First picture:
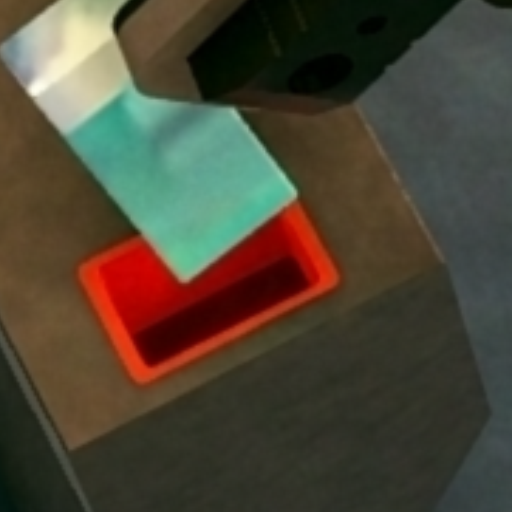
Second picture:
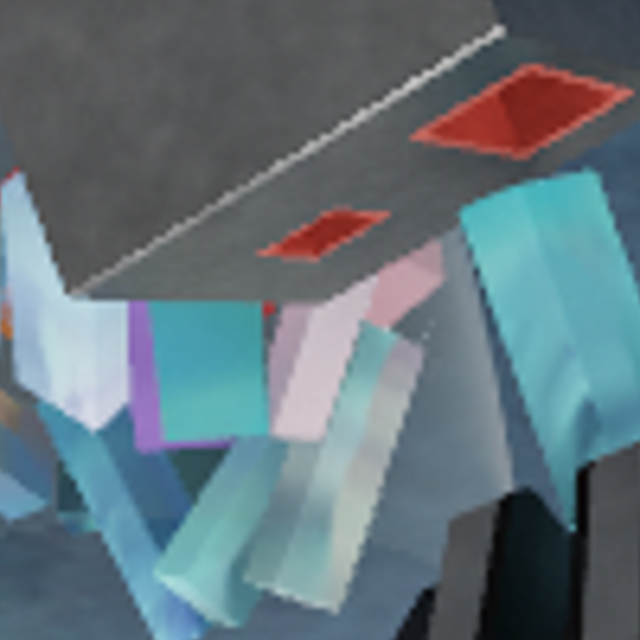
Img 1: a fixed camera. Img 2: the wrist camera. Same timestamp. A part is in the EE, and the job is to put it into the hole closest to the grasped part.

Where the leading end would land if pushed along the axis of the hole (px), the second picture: (496, 117)
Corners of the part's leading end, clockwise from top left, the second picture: (454, 209), (516, 184), (596, 167), (537, 191)
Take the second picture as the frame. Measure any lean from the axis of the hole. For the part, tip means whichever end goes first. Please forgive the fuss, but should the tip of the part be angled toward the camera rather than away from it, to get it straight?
No
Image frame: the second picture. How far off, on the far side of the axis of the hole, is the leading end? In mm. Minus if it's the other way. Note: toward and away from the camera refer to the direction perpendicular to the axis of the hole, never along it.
-2.8
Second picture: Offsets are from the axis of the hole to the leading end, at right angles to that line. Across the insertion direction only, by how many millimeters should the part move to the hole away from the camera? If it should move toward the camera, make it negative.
+2.8 mm
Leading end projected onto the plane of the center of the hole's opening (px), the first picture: (234, 247)
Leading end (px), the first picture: (223, 216)
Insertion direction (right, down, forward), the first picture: [0.19, 0.42, 0.89]
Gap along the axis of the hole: 7.8 mm
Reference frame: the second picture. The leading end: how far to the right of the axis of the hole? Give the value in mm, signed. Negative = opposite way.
-2.8
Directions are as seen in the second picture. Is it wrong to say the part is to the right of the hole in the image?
Yes
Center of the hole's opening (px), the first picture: (207, 275)
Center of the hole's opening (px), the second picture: (526, 114)
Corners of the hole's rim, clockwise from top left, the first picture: (93, 269), (268, 180), (323, 281), (147, 370)
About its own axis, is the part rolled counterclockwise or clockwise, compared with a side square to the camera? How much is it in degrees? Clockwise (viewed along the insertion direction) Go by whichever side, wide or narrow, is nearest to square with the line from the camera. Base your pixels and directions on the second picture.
Counterclockwise, 33°
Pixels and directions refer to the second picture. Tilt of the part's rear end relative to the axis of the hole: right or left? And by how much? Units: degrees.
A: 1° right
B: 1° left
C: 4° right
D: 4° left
D
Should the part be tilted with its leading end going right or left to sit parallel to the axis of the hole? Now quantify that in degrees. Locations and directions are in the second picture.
Left, 4°
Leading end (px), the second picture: (527, 188)
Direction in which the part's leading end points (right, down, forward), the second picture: [-0.34, -0.94, 0.05]
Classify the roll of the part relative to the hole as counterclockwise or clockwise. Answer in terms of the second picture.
Counterclockwise
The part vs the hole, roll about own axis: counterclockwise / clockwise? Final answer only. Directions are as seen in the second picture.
Counterclockwise
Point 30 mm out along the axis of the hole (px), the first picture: (162, 155)
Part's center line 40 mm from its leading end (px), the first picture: (81, 35)
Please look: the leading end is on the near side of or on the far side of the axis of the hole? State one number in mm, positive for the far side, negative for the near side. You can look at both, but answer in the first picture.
+1.9
